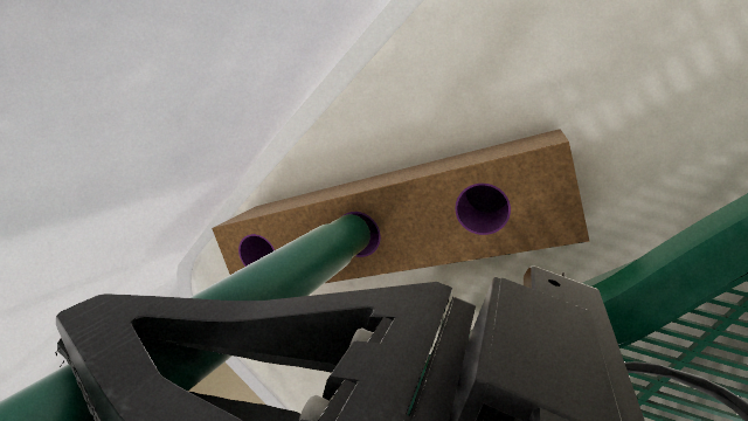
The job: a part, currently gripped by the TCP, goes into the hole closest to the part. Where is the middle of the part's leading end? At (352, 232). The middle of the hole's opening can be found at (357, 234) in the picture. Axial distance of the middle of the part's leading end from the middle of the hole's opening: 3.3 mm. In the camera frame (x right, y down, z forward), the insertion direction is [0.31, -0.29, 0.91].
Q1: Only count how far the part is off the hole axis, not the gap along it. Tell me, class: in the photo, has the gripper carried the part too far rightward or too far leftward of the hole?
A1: It has carried it too far leftward.
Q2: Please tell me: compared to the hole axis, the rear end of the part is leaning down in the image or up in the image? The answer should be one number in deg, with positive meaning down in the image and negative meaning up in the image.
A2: -1.7
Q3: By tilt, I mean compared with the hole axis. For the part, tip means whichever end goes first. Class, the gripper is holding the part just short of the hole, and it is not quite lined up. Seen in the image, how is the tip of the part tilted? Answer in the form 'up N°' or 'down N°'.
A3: down 1.7°
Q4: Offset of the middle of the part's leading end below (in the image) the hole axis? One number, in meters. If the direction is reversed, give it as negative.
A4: -0.0019
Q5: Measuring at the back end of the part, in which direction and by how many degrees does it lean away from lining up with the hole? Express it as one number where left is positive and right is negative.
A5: +5.3°
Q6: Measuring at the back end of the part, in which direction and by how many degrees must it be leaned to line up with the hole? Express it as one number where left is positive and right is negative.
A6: -5.3°
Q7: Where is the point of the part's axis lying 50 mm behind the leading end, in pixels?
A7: (292, 272)
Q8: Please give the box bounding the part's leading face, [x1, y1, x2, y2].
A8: [335, 214, 370, 251]
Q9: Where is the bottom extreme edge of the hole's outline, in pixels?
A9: (357, 255)
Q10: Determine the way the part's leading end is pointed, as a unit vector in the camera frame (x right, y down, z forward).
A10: [0.40, -0.25, 0.88]
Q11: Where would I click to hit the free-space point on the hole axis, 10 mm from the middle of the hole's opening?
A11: (349, 241)
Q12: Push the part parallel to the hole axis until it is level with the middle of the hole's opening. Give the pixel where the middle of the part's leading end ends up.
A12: (355, 230)
